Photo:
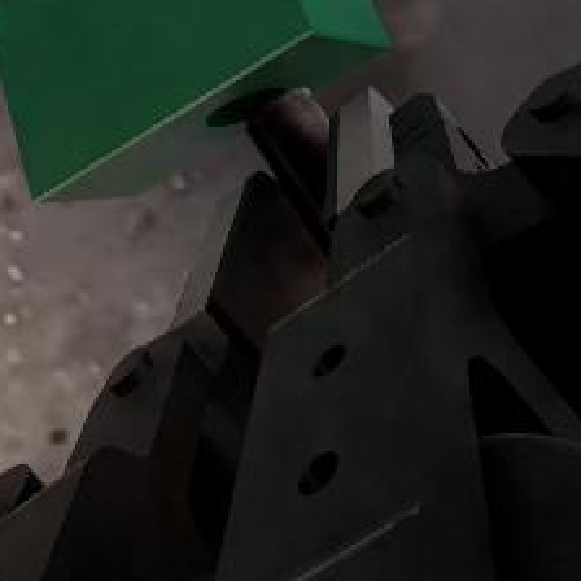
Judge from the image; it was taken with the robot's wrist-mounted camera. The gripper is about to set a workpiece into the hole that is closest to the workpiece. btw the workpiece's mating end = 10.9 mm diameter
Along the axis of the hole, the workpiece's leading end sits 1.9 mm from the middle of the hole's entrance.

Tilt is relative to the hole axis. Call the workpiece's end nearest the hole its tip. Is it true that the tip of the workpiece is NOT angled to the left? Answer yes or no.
no
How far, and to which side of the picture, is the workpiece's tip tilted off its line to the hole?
12° to the left
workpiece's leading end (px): [276, 110]
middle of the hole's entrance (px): [246, 107]
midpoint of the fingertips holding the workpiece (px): [343, 216]
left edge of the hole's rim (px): [204, 124]
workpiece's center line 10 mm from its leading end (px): [315, 167]
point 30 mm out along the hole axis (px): [324, 315]
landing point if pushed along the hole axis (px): [271, 98]
